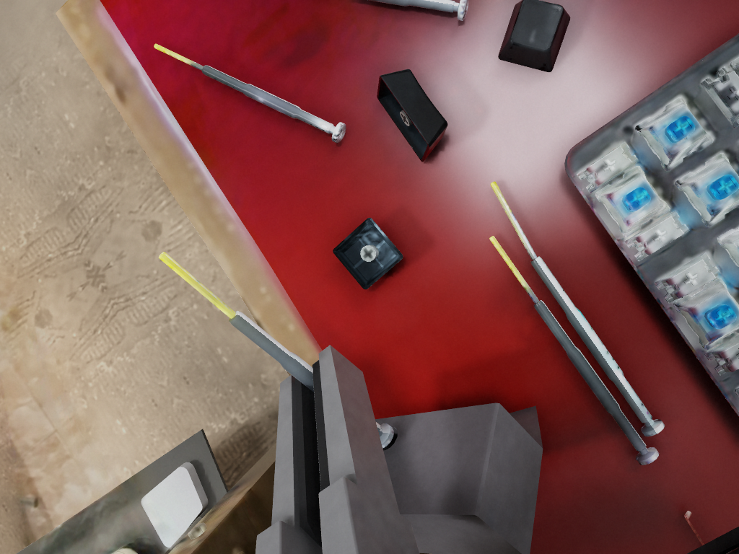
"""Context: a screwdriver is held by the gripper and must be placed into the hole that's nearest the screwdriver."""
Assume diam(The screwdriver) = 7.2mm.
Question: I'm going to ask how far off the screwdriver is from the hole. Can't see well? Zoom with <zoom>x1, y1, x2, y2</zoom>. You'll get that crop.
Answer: <zoom>350, 380, 450, 480</zoom>
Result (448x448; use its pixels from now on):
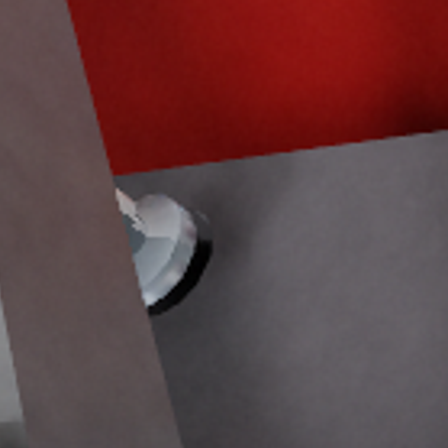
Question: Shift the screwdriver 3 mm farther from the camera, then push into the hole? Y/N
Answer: Yes. It's already straight, so go ahead.
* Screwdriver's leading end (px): (156, 260)
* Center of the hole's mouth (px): (165, 262)
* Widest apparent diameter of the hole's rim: 122 px
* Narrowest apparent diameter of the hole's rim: 75 px
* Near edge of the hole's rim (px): (194, 287)
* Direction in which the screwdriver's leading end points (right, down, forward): [0.64, 0.63, 0.44]
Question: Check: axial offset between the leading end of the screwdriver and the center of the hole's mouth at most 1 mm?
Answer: No
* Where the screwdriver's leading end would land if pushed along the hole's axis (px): (182, 282)
